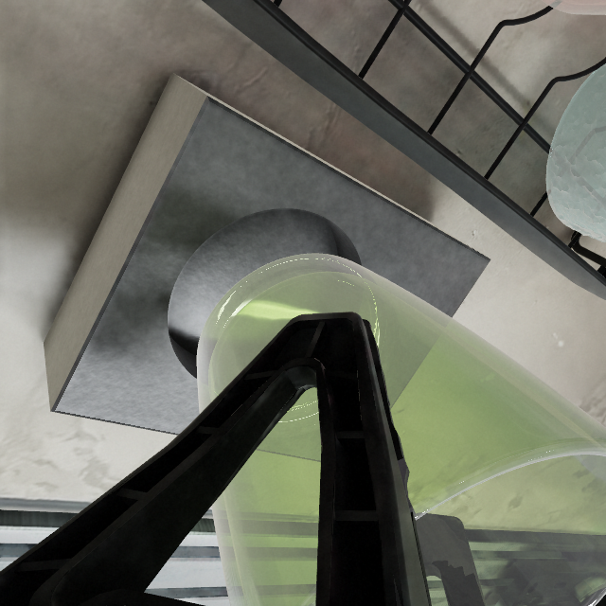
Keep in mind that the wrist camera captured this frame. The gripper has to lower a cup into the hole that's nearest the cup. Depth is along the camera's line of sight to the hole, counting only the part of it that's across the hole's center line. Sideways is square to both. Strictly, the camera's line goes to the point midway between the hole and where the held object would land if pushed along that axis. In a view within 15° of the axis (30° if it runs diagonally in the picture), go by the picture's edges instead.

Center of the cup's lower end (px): (294, 340)
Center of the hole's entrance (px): (271, 308)
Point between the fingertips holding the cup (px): (392, 446)
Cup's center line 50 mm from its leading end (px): (369, 457)
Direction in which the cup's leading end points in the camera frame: [-0.37, -0.50, 0.78]
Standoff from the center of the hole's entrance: 21.3 mm
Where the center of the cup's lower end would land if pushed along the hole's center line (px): (269, 308)
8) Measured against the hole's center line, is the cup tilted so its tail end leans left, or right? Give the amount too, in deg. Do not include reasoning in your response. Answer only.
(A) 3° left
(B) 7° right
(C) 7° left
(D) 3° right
A
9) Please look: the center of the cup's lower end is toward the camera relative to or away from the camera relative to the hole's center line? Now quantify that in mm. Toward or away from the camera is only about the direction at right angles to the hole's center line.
Toward, 0.6 mm
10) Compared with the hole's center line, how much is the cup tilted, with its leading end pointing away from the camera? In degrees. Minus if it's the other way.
-1
